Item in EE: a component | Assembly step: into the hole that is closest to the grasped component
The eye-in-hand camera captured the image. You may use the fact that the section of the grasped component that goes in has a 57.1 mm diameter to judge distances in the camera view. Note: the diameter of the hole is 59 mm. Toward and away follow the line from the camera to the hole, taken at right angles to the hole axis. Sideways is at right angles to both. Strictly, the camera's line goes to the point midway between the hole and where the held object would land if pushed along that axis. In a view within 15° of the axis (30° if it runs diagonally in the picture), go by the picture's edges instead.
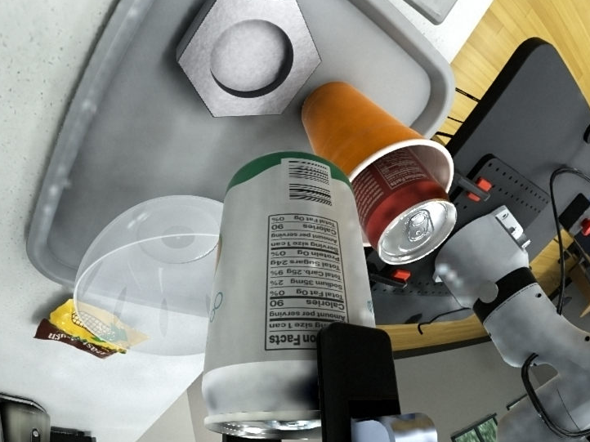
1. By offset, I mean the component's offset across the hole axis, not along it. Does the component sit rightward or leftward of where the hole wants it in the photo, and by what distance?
Leftward, 11.4 mm
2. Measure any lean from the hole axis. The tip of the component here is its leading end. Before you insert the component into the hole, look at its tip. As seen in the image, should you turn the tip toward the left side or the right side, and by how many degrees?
The left side, 15.4 degrees
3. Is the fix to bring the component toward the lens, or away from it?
Toward the lens, 14.0 mm.
